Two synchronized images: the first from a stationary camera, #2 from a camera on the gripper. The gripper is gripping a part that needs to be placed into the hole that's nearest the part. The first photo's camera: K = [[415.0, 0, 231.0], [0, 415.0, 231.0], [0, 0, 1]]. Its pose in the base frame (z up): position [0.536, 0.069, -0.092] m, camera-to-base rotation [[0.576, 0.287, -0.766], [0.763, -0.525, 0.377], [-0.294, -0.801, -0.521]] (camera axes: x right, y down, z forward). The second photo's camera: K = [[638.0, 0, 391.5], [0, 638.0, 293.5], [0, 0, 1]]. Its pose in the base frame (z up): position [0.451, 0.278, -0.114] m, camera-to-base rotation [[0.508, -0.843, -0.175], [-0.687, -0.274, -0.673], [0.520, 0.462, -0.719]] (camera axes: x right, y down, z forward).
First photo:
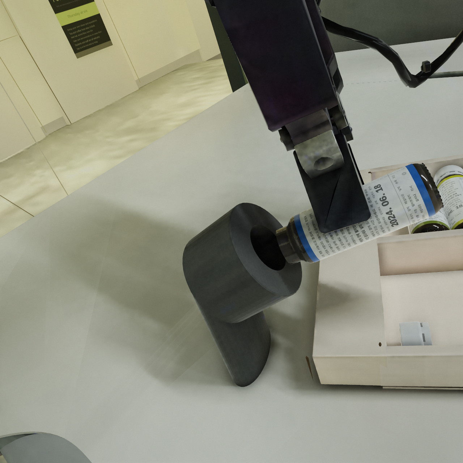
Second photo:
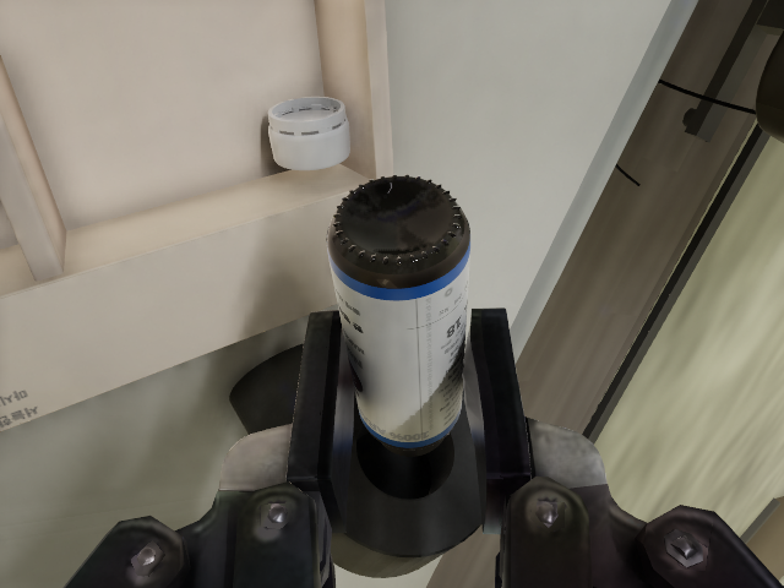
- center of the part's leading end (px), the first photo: (284, 247)
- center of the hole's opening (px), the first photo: (268, 247)
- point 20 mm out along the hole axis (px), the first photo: (299, 227)
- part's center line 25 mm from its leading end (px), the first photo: (333, 226)
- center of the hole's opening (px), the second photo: (406, 447)
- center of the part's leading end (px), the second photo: (411, 422)
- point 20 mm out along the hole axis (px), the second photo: (425, 420)
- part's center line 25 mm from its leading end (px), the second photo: (407, 367)
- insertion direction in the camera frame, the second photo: [-0.20, 0.51, 0.84]
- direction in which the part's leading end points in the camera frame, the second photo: [0.06, 0.63, 0.77]
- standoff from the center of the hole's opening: 8 mm
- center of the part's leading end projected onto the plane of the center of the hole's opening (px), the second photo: (404, 432)
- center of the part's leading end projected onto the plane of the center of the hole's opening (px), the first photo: (273, 254)
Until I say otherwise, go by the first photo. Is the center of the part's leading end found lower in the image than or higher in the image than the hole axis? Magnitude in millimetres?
4 mm lower
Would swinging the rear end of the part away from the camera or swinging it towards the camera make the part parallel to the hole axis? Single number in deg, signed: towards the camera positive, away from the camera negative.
+15
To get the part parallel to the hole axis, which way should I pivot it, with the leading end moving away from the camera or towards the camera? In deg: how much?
15° away
